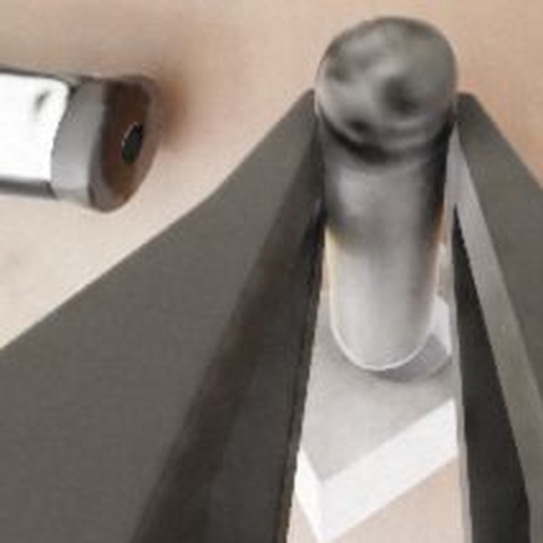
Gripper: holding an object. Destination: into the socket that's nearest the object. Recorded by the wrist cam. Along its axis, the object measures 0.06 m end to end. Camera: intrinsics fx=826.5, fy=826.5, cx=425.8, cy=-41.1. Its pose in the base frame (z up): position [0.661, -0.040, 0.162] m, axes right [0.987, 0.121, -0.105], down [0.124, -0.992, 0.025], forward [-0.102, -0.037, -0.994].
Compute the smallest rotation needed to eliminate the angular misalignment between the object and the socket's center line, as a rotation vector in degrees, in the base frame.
[-1, 0, 0]
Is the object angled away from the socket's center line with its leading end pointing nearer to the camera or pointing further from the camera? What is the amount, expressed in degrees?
1 degree further
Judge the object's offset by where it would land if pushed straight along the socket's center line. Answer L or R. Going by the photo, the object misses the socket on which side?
L
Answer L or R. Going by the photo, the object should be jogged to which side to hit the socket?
R
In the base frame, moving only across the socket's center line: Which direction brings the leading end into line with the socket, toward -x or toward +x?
+x
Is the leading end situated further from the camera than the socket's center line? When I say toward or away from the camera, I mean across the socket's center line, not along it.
No
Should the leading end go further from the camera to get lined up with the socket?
Yes
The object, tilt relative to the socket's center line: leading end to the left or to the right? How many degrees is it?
1 degree right
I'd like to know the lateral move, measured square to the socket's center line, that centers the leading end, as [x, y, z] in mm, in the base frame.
[3.2, 1.0, -1.5]
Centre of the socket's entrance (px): (403, 331)
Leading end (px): (381, 330)
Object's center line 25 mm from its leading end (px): (382, 233)
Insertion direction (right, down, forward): [-0.04, 0.82, 0.57]
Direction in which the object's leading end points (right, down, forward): [-0.03, 0.81, 0.58]
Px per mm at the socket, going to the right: 6.1
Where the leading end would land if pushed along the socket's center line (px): (381, 338)
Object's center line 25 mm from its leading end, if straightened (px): (384, 230)
